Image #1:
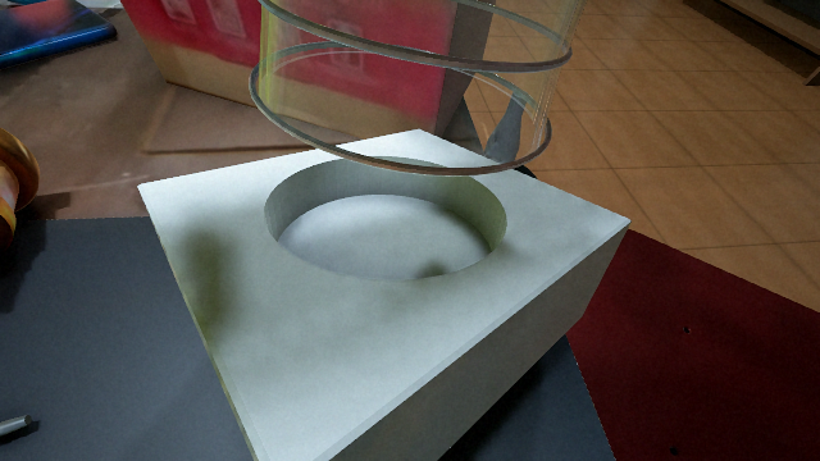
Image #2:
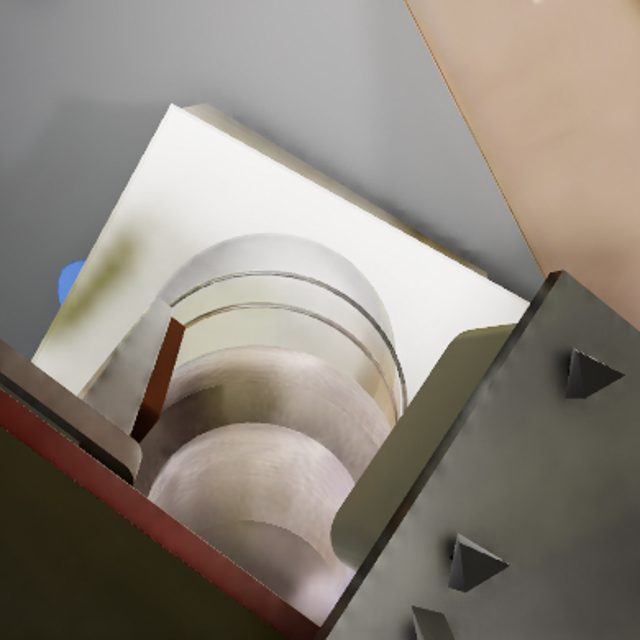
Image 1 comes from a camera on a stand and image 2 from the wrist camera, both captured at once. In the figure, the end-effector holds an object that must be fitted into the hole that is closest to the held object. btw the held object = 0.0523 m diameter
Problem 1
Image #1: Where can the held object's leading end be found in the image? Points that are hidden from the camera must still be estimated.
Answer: [406, 97]

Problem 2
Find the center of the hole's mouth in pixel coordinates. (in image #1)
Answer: [389, 200]

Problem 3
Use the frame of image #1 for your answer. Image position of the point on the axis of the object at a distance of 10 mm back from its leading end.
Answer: [416, 37]

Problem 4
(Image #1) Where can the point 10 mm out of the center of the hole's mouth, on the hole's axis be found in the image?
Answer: [391, 159]

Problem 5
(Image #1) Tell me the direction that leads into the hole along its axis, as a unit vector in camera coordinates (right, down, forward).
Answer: [-0.08, 0.83, 0.56]

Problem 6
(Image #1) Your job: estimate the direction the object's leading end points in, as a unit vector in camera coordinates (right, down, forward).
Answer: [-0.16, 0.73, 0.67]

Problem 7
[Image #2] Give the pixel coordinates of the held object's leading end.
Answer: [264, 406]

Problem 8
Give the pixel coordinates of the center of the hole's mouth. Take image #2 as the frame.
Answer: [267, 362]

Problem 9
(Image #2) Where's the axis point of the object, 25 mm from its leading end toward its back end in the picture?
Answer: [259, 462]

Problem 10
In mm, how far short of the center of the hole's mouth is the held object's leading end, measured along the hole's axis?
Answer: 23.6 mm

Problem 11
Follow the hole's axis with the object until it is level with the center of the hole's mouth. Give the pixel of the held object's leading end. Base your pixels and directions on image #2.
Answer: [255, 379]

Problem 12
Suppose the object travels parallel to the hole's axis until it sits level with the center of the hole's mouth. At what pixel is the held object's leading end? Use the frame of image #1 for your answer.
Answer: [399, 209]

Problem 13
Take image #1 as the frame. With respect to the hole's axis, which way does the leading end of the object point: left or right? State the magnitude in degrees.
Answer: 5° left

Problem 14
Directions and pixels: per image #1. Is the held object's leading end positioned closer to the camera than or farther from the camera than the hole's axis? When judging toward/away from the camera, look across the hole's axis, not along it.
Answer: closer

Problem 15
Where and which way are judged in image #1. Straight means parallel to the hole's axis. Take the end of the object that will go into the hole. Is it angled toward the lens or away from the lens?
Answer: Away from the lens

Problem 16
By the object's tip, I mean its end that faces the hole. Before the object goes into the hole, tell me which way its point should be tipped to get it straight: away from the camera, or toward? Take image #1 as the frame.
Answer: Toward
